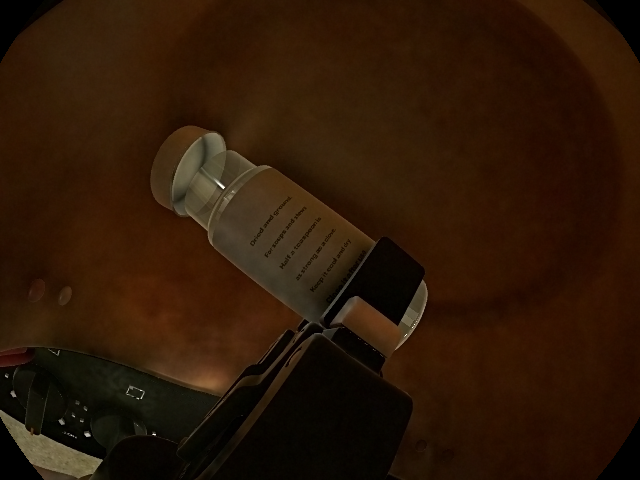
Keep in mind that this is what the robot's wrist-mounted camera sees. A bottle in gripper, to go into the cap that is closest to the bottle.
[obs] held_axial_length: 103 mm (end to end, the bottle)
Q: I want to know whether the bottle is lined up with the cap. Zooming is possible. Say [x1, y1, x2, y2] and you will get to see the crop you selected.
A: [120, 30, 460, 370]
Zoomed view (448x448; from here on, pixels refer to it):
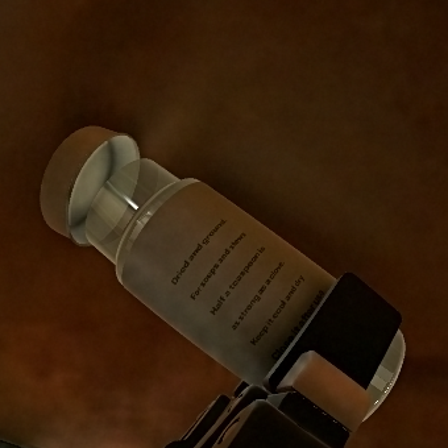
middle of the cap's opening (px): [106, 191]
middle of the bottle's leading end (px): [123, 203]
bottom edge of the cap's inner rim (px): [84, 245]
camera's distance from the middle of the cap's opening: 11.6 cm
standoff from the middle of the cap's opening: 5 mm
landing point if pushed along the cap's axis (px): [113, 198]

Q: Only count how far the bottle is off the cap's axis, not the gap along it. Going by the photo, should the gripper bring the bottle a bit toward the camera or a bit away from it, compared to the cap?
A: A bit toward the camera, 7 mm.

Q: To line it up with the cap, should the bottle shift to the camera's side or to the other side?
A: the camera's side

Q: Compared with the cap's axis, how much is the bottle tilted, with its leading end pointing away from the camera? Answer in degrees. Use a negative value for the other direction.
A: +2
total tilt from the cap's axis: 12°
